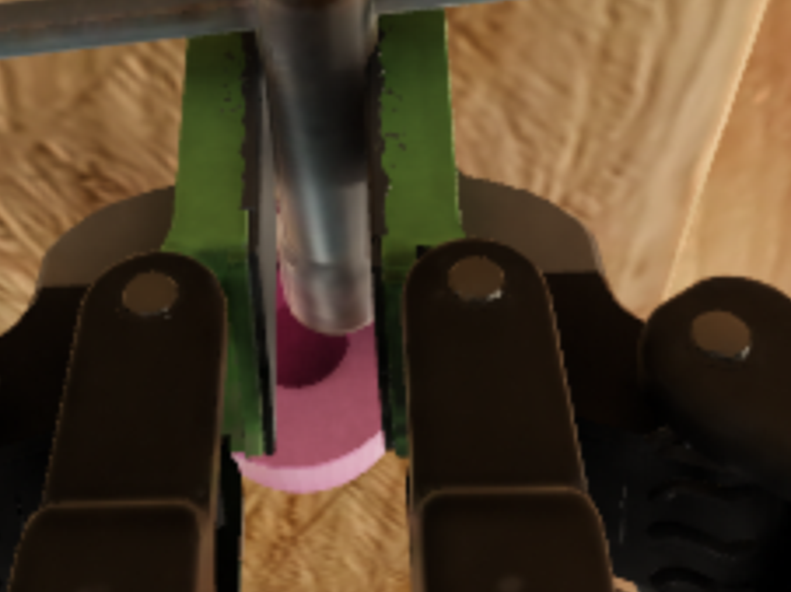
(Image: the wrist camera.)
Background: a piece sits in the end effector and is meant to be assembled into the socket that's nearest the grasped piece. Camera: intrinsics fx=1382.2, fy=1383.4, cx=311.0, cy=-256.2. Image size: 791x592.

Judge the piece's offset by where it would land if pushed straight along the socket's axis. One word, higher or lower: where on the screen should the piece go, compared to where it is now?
lower
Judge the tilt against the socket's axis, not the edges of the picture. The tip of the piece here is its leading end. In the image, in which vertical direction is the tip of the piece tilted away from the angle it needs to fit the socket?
Down
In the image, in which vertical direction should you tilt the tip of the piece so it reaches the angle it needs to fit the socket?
Up
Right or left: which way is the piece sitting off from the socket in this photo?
right
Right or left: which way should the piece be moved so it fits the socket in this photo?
left
